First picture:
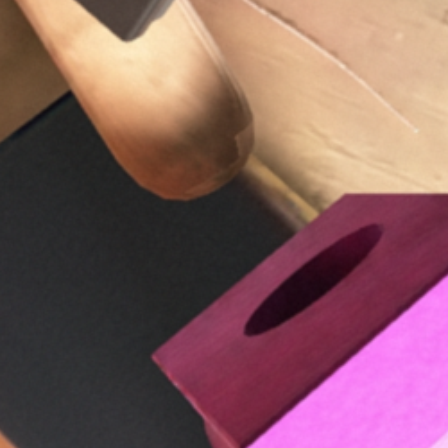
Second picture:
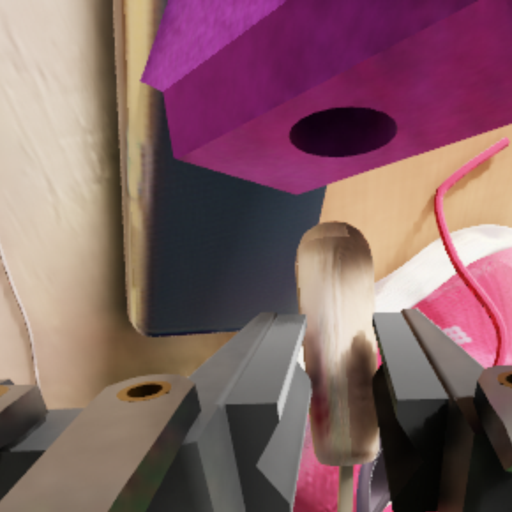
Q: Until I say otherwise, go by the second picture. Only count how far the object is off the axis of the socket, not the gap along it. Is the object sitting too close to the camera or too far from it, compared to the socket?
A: Too far
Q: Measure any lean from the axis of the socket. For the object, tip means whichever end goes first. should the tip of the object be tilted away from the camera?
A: no
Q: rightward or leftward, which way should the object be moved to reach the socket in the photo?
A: rightward
